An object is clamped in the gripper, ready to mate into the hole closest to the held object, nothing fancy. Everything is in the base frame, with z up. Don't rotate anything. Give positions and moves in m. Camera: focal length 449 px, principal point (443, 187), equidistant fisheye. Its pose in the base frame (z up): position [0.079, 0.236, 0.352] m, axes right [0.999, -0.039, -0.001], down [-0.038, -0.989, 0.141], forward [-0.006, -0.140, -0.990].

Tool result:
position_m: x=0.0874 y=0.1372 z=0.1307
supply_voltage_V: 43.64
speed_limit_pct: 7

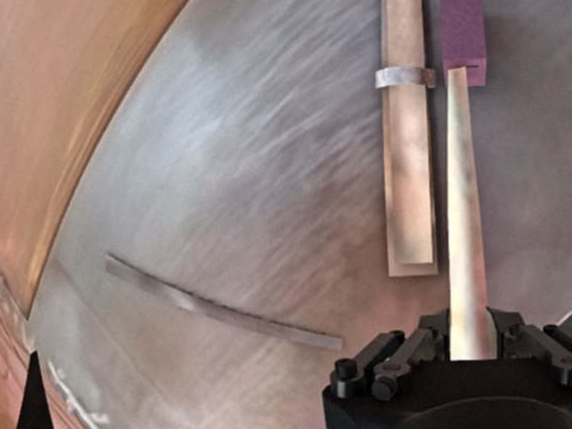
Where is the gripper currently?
x=0.0874 y=0.1372 z=0.1307

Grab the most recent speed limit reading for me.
7%
